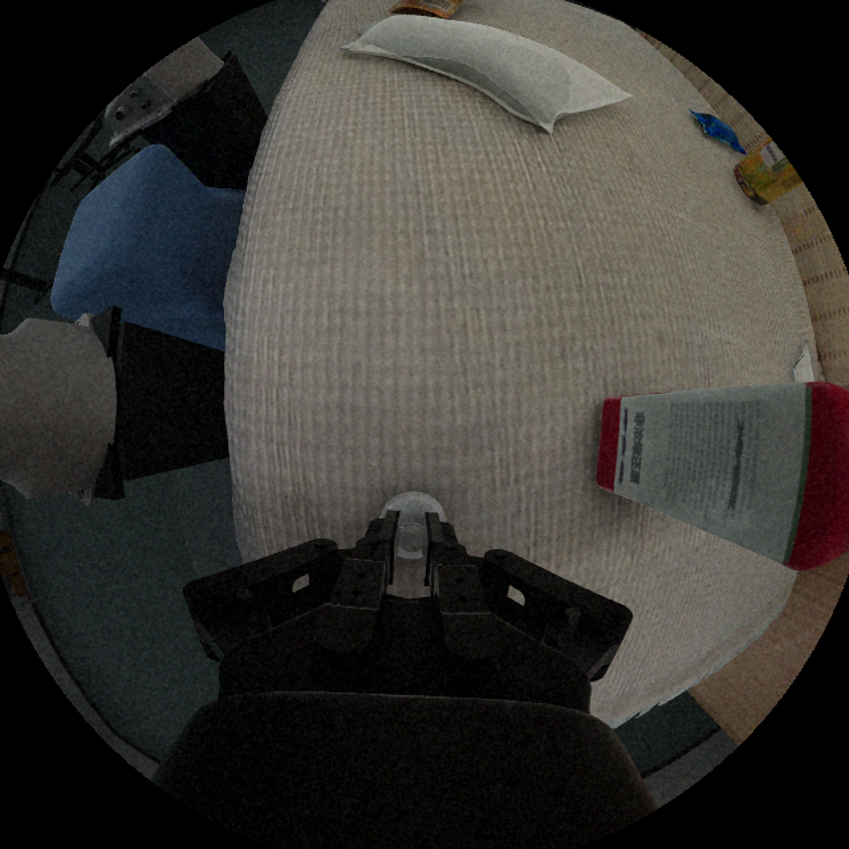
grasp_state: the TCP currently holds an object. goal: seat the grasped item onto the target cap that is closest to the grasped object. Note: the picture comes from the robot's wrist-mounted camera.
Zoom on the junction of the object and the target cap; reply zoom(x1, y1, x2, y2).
zoom(350, 430, 490, 570)
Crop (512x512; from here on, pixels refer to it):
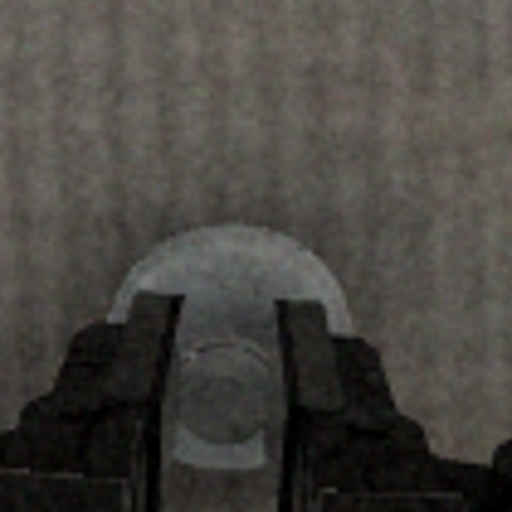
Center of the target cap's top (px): (227, 364)
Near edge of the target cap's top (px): (238, 247)
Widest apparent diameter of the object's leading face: 97 px
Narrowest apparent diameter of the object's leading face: 79 px
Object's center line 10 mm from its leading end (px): (223, 410)
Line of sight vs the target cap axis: 21°
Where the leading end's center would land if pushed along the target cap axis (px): (227, 364)
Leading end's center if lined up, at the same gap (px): (226, 375)
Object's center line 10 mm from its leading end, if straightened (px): (223, 401)
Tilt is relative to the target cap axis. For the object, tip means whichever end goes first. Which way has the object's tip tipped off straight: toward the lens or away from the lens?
Toward the lens, by 9°.
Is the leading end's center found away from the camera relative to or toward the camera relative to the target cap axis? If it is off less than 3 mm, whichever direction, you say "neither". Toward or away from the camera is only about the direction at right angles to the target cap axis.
neither
